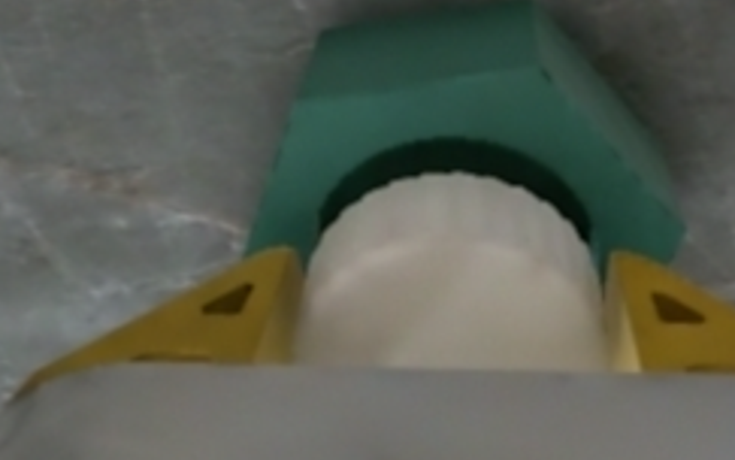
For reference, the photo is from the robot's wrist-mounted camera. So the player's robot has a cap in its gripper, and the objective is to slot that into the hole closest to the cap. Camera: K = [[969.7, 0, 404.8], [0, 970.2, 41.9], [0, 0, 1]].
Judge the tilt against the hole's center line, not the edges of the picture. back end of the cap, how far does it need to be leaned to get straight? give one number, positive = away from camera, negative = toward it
+3°
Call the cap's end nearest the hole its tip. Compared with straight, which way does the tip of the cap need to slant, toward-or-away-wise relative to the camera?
Toward the camera
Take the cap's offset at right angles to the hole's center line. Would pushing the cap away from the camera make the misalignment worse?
Yes
